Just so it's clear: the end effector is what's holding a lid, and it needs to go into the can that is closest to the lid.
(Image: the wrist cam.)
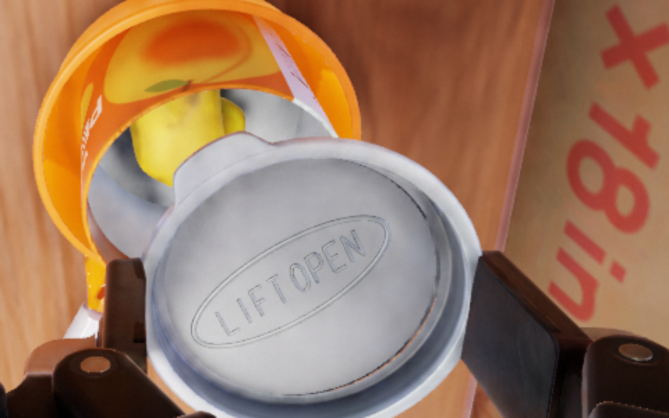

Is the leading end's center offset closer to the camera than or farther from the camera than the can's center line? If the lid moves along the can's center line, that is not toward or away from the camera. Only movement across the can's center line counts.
closer

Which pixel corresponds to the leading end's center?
(300, 280)

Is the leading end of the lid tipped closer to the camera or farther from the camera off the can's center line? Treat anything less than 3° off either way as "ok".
farther

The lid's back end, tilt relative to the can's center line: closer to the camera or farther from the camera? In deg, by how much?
closer, 9°

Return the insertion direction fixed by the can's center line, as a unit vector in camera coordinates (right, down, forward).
[-0.07, -0.53, 0.85]

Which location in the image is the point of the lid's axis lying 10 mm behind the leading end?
(309, 306)

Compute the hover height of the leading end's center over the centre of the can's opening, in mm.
35 mm

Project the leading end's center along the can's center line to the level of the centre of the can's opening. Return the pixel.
(265, 188)

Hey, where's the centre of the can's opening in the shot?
(217, 206)

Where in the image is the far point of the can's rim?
(250, 301)

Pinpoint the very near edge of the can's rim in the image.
(179, 94)

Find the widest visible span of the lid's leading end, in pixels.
304 px

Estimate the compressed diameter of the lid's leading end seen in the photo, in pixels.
259 px

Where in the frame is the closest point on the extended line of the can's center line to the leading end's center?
(243, 300)
